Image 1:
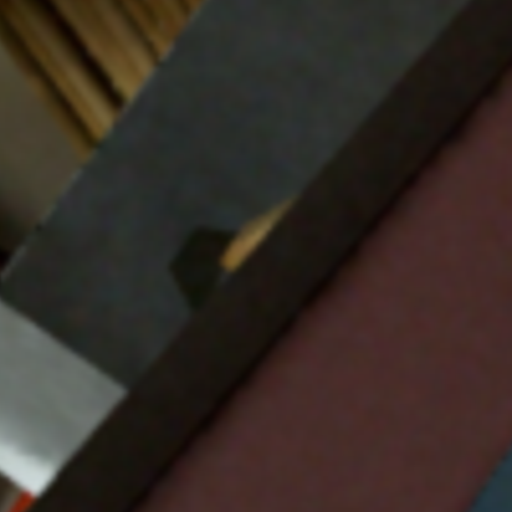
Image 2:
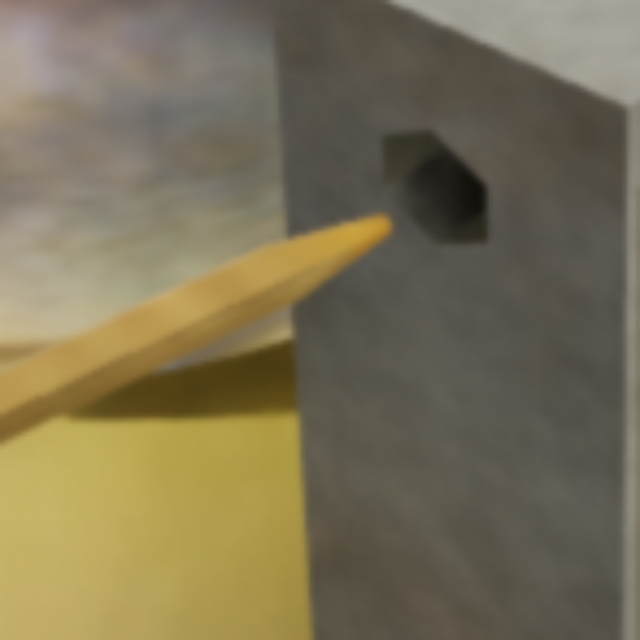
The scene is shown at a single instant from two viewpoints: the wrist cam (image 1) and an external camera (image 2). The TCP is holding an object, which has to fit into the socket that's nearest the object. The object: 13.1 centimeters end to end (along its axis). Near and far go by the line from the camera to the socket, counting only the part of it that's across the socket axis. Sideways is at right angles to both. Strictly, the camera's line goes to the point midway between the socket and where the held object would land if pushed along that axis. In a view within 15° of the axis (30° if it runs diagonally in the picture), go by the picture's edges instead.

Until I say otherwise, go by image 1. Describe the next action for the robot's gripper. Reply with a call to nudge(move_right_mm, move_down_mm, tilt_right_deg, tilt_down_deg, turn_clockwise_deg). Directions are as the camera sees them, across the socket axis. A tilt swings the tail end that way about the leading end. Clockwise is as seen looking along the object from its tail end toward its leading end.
nudge(0.7, -0.1, 1, -8, 0)
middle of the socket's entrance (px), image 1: (222, 275)
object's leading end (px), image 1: (229, 261)
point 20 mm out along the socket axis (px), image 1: (284, 215)
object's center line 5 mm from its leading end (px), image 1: (243, 254)
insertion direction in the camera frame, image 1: [-0.29, 0.27, 0.92]
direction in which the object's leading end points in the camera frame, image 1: [-0.27, 0.13, 0.95]
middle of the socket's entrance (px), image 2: (434, 188)
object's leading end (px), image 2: (383, 224)
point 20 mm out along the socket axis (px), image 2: (217, 337)
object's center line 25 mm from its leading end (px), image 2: (84, 366)
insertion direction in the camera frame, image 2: [0.78, -0.45, 0.43]
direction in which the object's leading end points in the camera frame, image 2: [0.83, -0.32, 0.45]
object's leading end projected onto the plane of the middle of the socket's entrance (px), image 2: (440, 185)
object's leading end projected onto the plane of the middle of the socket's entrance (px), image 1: (214, 276)
